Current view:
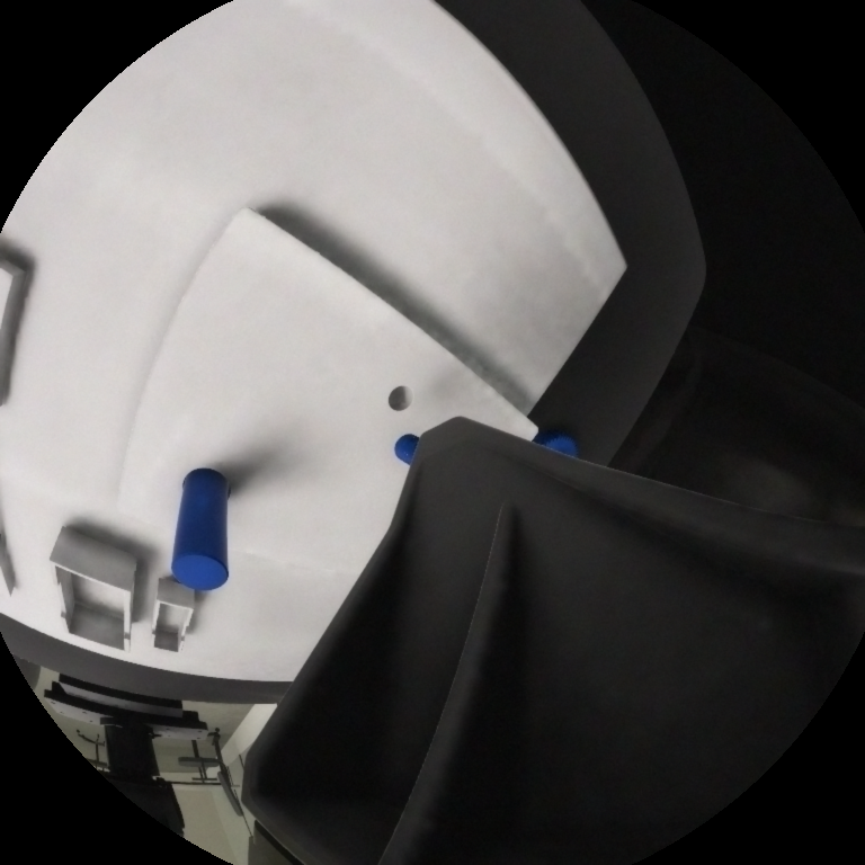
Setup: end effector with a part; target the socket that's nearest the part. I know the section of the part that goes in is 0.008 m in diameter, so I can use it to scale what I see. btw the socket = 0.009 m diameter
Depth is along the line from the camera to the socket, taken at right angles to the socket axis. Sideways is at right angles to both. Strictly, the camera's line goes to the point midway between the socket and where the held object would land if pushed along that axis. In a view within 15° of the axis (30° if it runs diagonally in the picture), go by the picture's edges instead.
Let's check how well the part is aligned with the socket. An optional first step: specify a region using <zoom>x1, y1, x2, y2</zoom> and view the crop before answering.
<zoom>320, 330, 450, 460</zoom>
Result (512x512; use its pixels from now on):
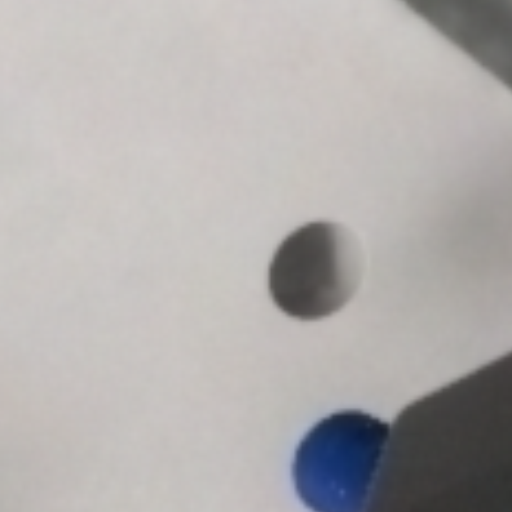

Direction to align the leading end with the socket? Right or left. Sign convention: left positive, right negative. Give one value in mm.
-8.7

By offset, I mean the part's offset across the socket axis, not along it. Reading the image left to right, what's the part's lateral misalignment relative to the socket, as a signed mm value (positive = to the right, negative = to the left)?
-8.7 mm

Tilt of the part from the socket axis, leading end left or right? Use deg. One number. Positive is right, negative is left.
-13.0

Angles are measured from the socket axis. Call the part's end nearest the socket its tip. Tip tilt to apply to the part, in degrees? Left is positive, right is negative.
-13.0°
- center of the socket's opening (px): [319, 271]
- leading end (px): [339, 461]
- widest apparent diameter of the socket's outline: 106 px
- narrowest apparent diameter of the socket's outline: 86 px
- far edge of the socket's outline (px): [346, 304]
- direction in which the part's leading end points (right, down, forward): [-0.55, -0.24, 0.80]
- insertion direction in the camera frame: [-0.46, -0.47, 0.75]
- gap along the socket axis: 20.5 mm
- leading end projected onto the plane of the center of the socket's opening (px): [244, 340]
